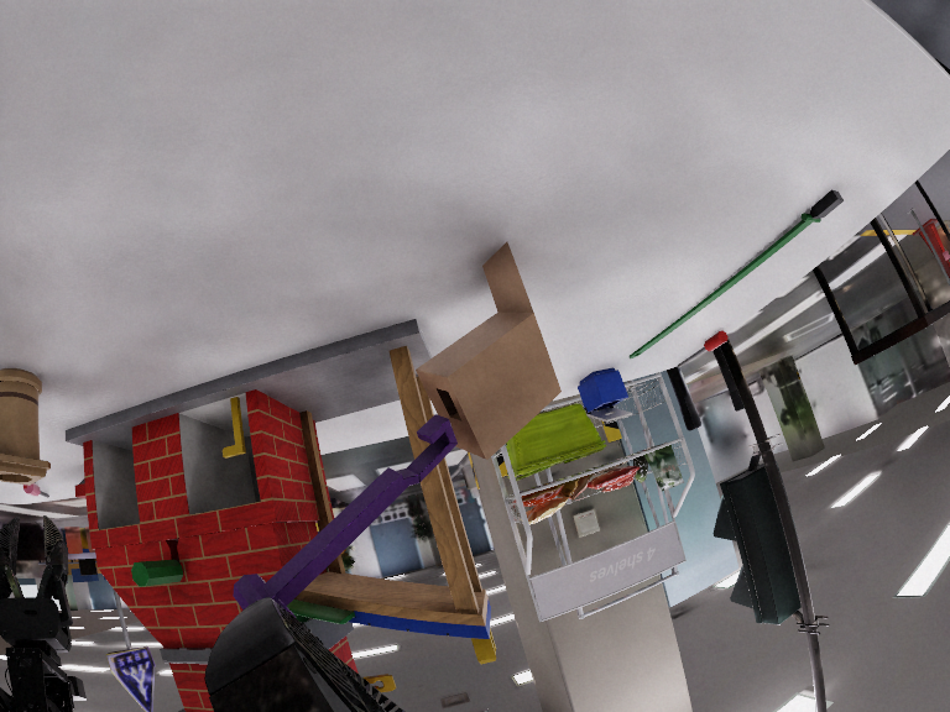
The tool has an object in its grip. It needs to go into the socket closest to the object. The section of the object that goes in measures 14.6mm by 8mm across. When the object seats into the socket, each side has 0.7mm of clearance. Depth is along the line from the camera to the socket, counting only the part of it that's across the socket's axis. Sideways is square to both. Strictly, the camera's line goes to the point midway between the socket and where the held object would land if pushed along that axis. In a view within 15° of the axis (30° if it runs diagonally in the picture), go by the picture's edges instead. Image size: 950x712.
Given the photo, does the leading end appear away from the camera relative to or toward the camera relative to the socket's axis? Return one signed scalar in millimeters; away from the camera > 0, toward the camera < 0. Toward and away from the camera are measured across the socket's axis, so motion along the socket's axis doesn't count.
-2.8
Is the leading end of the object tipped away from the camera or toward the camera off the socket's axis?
away
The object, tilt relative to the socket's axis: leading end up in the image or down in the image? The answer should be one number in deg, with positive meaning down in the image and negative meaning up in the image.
-5
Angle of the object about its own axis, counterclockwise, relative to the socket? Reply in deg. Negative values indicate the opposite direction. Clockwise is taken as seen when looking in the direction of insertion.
-11
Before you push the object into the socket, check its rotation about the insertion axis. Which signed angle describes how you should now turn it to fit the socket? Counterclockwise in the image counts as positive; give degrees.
+11°
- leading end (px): (446, 428)
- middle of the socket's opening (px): (449, 404)
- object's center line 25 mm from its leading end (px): (407, 468)
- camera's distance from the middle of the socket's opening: 19.4 cm
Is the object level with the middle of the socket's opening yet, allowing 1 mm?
no
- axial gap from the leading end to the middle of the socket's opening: 8.8 mm
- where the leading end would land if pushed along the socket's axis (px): (461, 416)
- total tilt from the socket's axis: 8°
